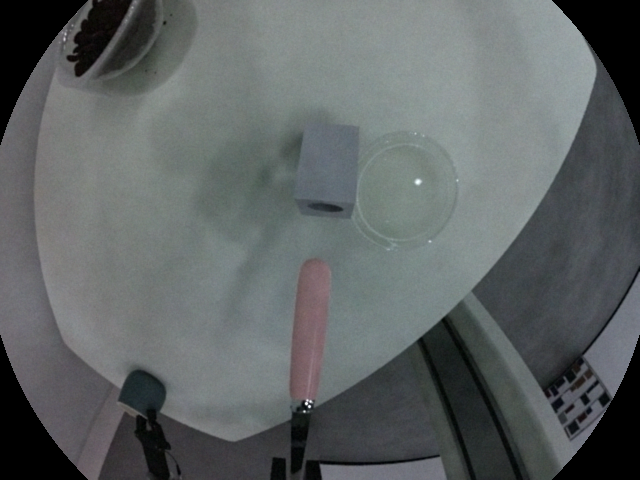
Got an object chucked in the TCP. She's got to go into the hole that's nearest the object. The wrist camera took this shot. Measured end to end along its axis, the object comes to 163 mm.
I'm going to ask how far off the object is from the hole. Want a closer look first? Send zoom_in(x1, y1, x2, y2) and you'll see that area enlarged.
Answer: zoom_in(180, 160, 420, 400)
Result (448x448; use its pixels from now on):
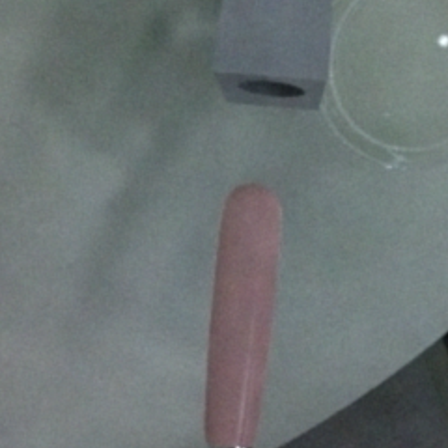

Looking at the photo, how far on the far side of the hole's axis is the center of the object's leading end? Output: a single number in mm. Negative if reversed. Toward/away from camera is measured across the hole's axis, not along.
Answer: +6

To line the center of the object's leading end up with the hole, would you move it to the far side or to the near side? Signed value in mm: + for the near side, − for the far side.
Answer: +6

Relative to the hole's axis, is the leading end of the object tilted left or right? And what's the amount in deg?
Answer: 0°

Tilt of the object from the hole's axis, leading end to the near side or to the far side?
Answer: Far side

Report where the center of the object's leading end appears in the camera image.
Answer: (254,184)

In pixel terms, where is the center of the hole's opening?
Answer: (271,89)

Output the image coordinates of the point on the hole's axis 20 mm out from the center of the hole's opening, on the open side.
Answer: (263,169)

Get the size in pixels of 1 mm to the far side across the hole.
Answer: 1.3

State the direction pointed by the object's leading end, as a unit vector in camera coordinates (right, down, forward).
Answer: [0.09, -0.92, 0.38]

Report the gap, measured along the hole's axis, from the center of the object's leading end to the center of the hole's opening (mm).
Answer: 23 mm

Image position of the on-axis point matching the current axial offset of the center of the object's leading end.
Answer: (262,182)

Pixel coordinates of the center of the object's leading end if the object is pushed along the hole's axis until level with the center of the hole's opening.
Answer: (263,95)

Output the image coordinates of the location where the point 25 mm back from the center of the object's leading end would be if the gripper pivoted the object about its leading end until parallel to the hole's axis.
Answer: (244,283)

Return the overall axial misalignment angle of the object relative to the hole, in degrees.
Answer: 12°
